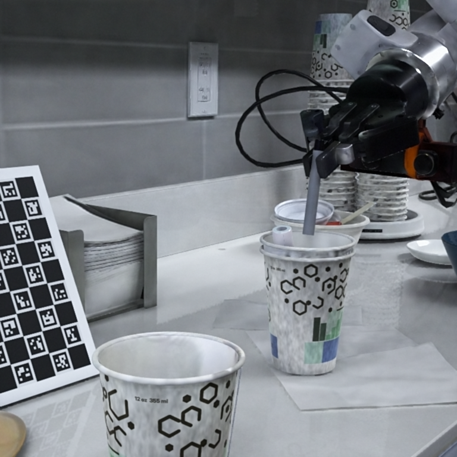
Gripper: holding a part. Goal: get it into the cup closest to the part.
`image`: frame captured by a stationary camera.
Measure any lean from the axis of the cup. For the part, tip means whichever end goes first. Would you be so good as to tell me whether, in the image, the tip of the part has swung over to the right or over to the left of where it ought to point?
It has swung 4.9° over to the left.
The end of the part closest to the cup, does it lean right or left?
It leans left.
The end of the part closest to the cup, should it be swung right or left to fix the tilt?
It should be swung right.
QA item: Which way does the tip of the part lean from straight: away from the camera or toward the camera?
The tip leans 7.4° toward the camera.
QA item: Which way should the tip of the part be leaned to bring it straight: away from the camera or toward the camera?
The tip should be leaned 7.4° away from the camera.
